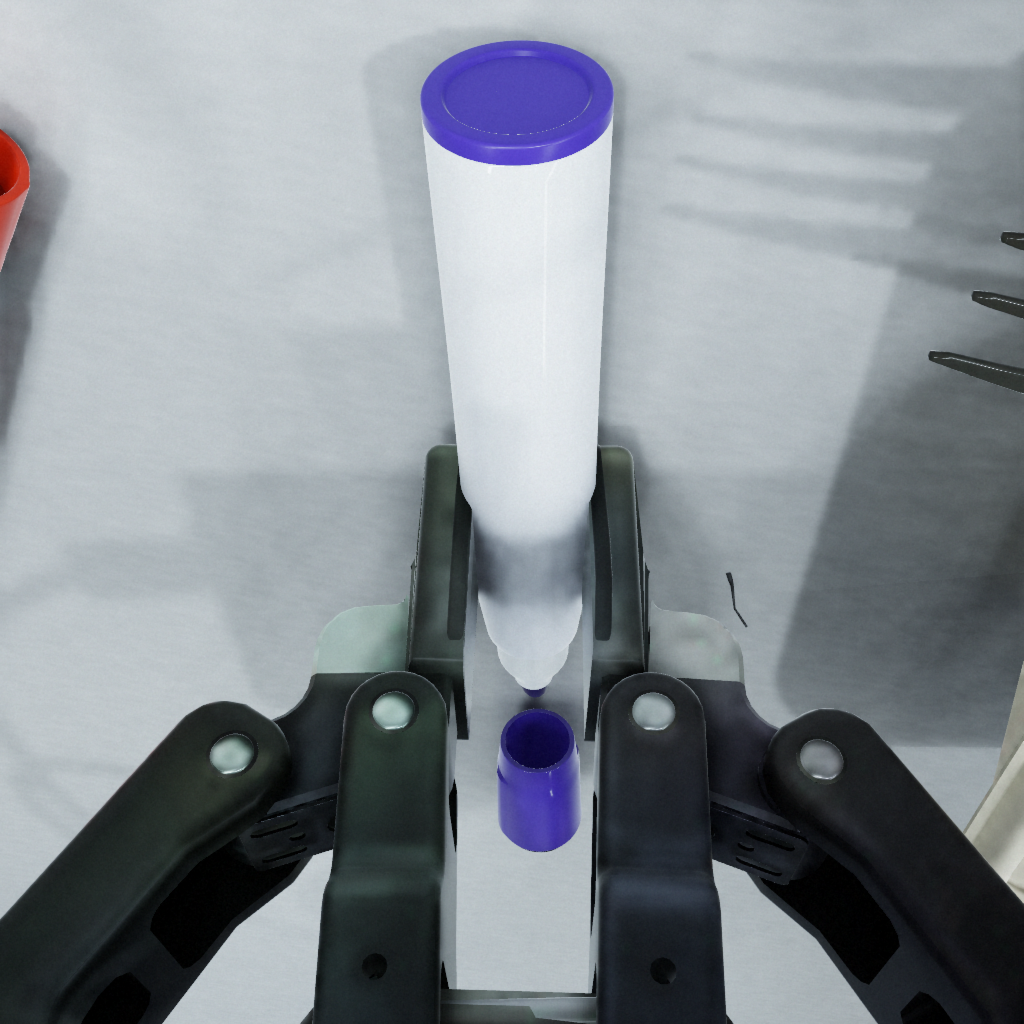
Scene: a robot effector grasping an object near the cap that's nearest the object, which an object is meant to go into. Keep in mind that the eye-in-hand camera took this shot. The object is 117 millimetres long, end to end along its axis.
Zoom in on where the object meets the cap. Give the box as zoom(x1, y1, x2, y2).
zoom(420, 530, 700, 810)
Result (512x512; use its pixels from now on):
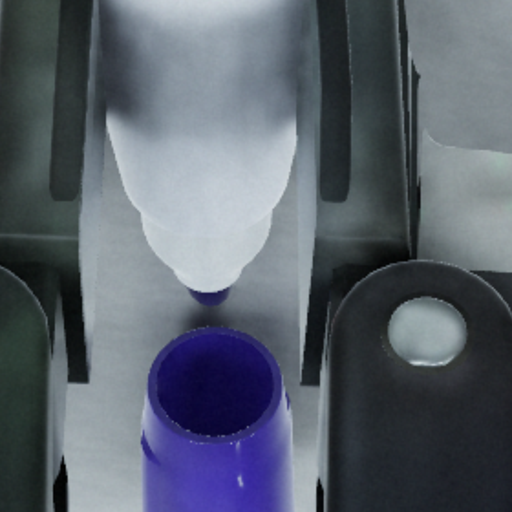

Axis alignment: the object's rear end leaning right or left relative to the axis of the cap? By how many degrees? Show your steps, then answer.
Leading end at (212, 294)
30 mm back along its center line: (208, 122)
If it were straight, that would be at (207, 101)
The difference has a component of 0.7 px right
At about 11.57 px/mm, that's 0.7 / 11.57 = 0.1 mm
Its rear end leans asin(0.1 / 30) = 0° that way
Answer: 0 deg

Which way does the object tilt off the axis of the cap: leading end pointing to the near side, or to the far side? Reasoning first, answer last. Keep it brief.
Leading end at (212, 294)
30 mm back along its center line: (208, 122)
If it were straight, that would be at (207, 101)
The difference has a component of 20.5 px to the near side
At about 9.08 px/mm, that's 20.5 / 9.08 = 2.3 mm
Its rear end leans asin(2.3 / 30) = 4° that way, so its leading end points to the far side
Answer: Far side

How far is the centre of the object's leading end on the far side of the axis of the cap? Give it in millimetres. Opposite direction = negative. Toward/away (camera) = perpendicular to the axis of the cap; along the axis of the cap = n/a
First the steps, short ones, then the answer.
Leading end at (212, 294), cap at (214, 383)
Gap along the axis ≈ 21.9 mm
Pushed straight in, it lands at (216, 410)
Its miss has a component of 26.4 px to the near side
Scale that way ≈ 8.29 px/mm
Offset = 26.4 / 8.29 = 3.2 mm
Answer: -3.2
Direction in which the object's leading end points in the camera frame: [0.03, 0.62, 0.79]
